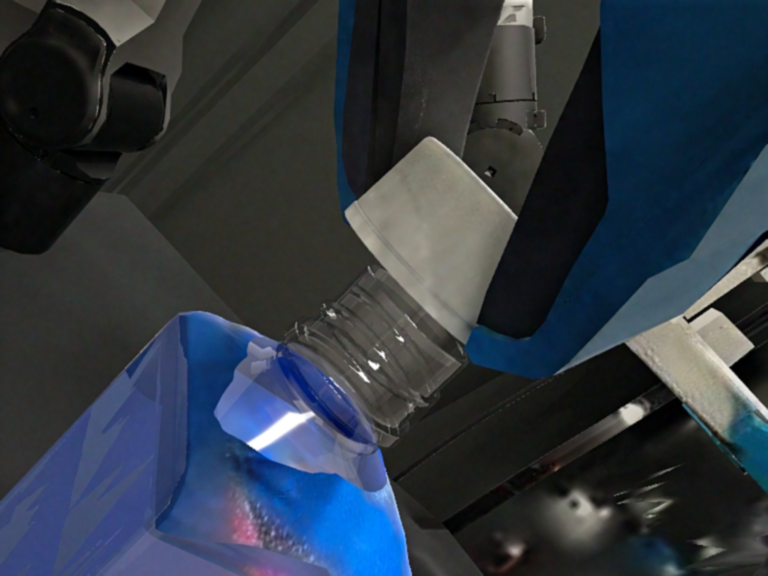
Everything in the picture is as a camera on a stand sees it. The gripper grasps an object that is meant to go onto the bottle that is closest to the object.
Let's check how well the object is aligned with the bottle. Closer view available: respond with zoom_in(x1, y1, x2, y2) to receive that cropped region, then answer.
zoom_in(190, 200, 500, 510)
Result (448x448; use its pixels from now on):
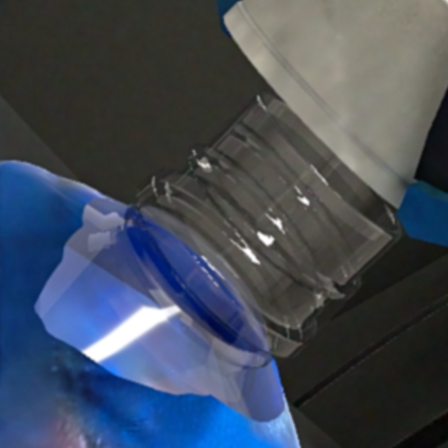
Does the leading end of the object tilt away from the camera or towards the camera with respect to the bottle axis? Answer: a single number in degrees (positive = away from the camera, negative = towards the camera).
-1
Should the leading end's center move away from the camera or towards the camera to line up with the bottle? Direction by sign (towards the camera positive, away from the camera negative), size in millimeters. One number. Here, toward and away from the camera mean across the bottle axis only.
-14
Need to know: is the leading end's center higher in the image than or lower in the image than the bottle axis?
Higher
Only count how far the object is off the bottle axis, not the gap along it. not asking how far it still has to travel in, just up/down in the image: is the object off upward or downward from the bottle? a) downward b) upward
b
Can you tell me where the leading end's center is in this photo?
(321, 115)
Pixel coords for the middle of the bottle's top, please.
(331, 159)
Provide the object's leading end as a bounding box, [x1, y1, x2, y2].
[223, 16, 416, 217]
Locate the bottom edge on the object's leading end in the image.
(417, 215)
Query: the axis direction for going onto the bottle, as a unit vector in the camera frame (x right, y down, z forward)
[-0.70, 0.69, 0.17]
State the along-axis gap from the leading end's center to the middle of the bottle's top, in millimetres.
6 mm
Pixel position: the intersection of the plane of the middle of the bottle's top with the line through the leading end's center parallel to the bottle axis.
(293, 142)
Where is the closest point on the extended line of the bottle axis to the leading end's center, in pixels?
(356, 135)
